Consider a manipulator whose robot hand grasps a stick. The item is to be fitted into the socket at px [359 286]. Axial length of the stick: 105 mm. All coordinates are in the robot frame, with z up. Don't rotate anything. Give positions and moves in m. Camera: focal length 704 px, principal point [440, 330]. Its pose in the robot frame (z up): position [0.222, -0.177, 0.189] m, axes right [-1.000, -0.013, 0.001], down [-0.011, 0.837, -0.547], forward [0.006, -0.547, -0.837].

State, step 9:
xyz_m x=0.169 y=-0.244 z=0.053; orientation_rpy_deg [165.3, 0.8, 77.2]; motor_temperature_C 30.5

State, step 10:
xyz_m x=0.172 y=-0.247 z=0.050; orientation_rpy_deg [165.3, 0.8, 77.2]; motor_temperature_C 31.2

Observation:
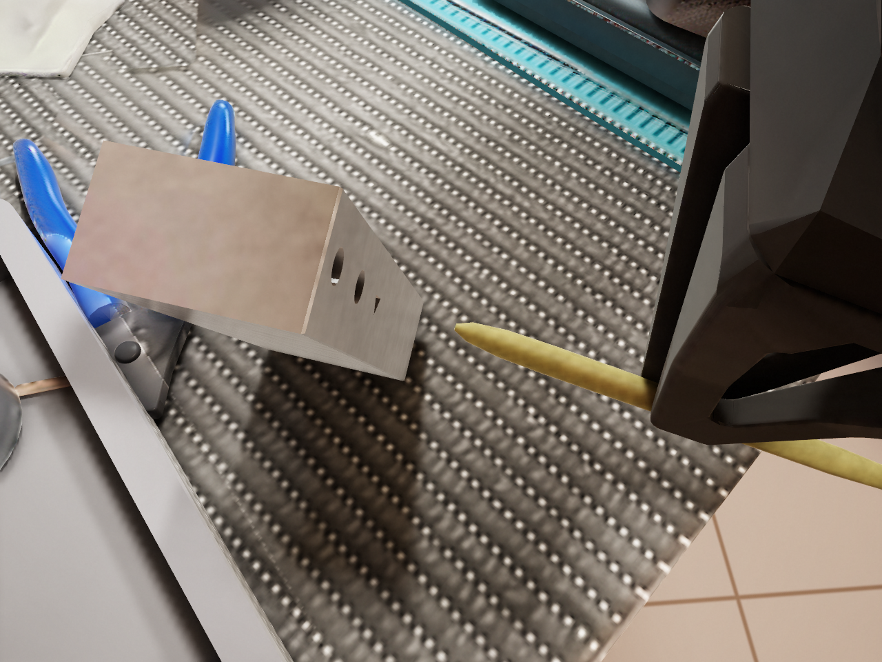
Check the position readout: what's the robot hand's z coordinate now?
0.050

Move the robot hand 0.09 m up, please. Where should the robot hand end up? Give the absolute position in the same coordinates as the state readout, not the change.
x=0.172 y=-0.247 z=0.140

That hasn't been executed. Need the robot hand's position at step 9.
x=0.169 y=-0.244 z=0.053
